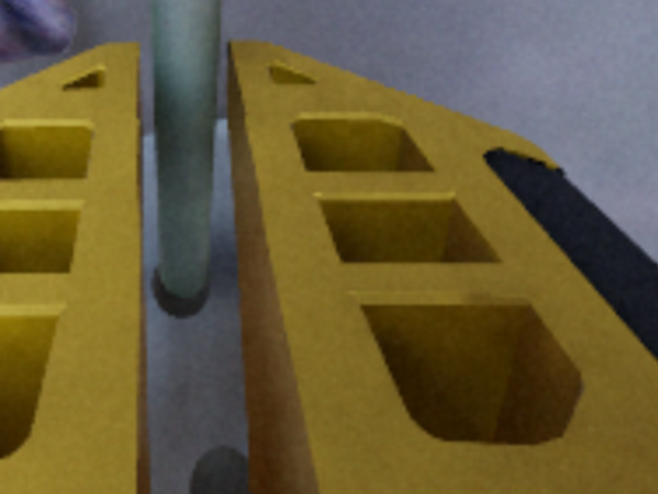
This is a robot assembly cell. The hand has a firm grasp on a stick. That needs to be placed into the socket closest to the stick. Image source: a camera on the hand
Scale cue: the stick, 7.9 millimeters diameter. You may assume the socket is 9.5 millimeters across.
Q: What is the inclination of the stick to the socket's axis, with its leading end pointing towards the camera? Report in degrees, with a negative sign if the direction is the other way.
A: -4
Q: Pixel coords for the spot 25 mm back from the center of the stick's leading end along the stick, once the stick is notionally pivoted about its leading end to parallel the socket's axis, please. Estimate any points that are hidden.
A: [180, 180]
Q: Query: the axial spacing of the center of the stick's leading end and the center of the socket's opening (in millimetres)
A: 1
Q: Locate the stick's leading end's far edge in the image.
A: [182, 242]
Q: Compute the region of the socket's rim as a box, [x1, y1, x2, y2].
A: [151, 251, 210, 318]
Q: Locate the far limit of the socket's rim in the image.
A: [179, 251]
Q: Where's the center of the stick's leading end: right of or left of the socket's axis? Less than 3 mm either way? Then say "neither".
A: neither
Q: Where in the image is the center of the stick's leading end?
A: [183, 269]
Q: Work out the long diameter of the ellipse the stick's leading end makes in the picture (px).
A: 55
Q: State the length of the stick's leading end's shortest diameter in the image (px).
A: 48
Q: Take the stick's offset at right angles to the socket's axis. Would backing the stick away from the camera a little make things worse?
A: Yes
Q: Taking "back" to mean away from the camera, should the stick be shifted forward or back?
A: forward
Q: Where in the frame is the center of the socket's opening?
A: [180, 283]
